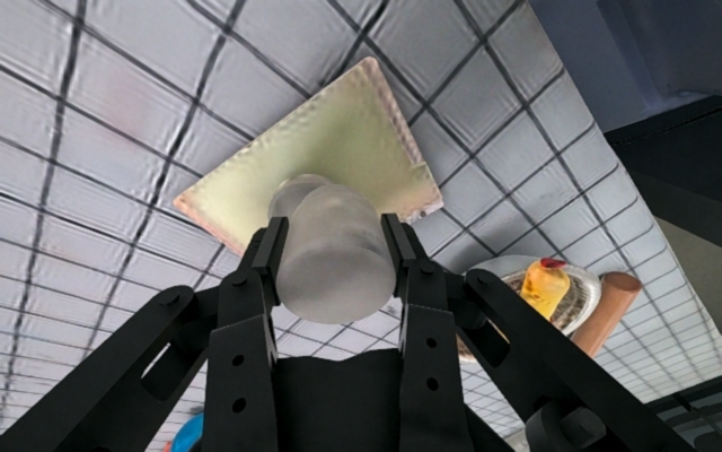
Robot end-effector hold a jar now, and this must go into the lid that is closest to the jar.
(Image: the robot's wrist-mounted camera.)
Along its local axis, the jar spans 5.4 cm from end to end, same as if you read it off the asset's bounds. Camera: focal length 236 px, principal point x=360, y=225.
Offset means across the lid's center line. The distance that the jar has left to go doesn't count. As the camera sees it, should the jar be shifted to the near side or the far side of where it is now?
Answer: the far side
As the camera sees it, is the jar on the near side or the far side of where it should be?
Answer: the near side
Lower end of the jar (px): x=335, y=217
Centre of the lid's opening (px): x=309, y=219
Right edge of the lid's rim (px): x=346, y=221
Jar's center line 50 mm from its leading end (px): x=337, y=283
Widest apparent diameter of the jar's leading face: 73 px
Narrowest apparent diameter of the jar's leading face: 61 px
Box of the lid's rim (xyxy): [271, 186, 345, 247]
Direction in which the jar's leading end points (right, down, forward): [-0.10, -0.56, 0.82]
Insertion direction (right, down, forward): [-0.11, -0.57, 0.82]
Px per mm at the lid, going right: 1.7
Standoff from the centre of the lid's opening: 2 mm
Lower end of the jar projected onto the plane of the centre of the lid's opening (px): x=335, y=215
